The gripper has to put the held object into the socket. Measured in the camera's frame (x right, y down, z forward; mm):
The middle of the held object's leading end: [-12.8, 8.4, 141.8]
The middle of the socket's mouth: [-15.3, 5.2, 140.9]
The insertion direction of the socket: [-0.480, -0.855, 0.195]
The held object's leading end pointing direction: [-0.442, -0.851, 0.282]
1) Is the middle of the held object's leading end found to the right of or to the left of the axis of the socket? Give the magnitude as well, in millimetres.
1 mm right

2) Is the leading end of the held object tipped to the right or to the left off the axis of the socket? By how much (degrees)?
2° right

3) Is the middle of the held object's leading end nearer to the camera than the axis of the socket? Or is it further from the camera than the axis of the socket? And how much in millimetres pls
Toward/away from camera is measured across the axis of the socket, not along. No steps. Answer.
2 mm further

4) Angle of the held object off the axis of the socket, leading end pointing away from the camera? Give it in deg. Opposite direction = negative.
5
